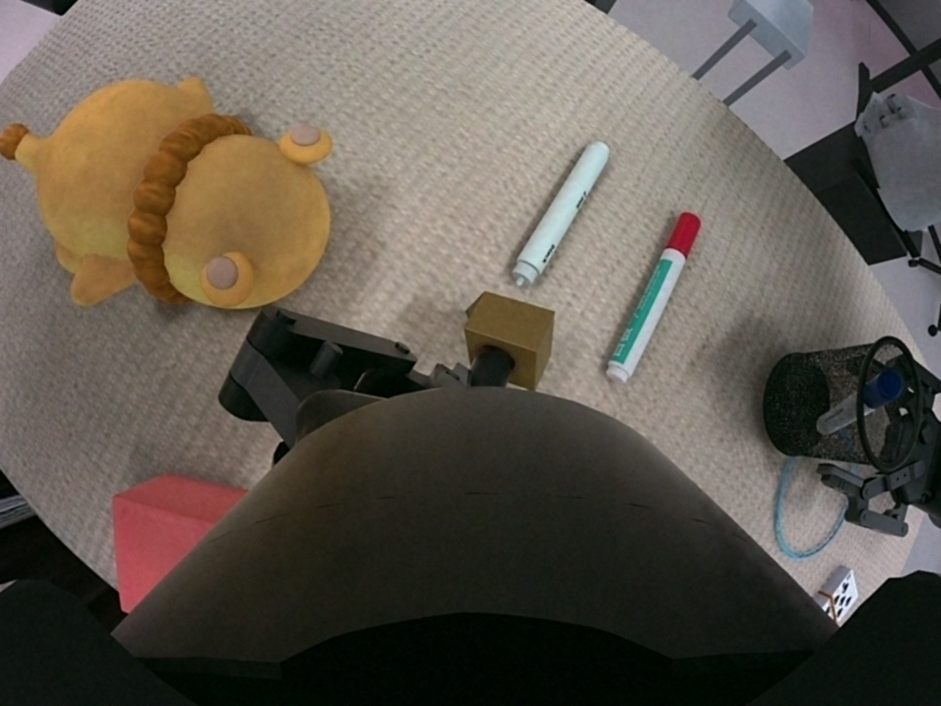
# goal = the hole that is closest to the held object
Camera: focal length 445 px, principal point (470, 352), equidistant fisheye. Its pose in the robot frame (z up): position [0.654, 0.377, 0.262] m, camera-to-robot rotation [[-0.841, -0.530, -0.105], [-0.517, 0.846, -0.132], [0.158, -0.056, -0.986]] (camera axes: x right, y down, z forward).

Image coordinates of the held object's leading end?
(492, 367)
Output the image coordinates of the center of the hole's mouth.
(496, 357)
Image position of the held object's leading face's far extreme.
(485, 381)
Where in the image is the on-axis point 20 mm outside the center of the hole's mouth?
(478, 393)
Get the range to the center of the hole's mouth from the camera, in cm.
20.1 cm
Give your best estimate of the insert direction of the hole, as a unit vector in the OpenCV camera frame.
[0.43, -0.77, 0.48]
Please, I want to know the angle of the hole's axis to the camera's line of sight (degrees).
60 degrees
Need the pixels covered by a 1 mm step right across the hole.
2.2
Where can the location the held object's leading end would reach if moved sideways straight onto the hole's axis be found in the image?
(492, 366)
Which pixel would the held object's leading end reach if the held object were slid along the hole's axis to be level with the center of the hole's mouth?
(496, 358)
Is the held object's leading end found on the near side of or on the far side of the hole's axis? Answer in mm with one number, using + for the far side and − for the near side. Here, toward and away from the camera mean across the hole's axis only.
0
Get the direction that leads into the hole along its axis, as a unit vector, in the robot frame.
[0.00, -0.93, -0.36]
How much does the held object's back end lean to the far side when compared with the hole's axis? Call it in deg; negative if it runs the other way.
-27
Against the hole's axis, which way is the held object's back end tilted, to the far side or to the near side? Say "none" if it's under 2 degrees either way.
near side
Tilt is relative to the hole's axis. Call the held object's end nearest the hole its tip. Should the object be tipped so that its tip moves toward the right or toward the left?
Its tip should move toward the right.
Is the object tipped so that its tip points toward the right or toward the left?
Its tip points toward the left.
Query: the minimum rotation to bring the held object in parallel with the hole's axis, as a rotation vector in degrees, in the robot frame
[-27, -1, 2]
